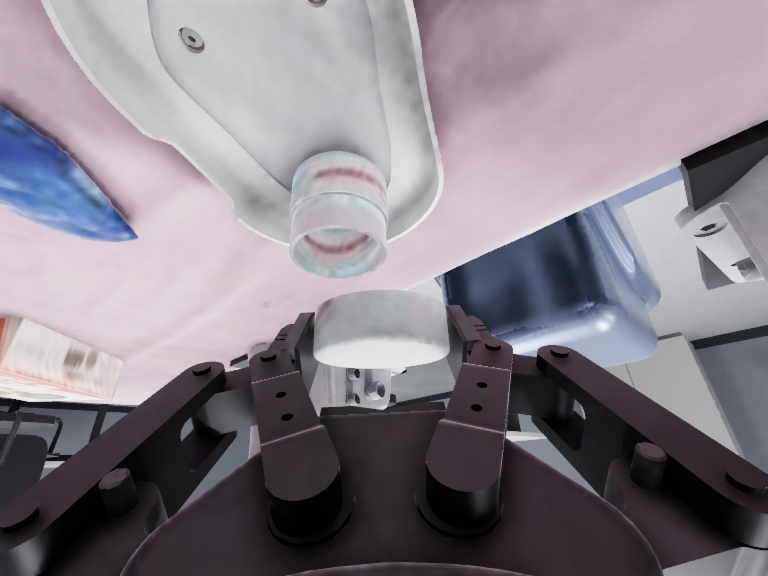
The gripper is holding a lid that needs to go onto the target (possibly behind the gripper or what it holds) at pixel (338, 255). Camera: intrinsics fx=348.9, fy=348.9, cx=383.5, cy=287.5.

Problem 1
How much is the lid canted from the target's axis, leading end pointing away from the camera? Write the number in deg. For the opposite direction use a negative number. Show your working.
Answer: If it were straight, the lid would be seen about 67° from end-on
It's seen about 72° from end-on
Its tail end leans 72 - 67 = 5° away from the camera, so its leading end points toward the camera
Answer: -5
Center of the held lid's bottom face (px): (380,313)
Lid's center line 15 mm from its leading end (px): (381,347)
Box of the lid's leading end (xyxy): [315, 289, 445, 330]
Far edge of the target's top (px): (341,279)
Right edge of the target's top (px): (387,255)
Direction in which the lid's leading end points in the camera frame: [-0.03, -0.92, 0.38]
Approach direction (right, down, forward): [-0.04, -0.89, 0.46]
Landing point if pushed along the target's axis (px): (378,254)
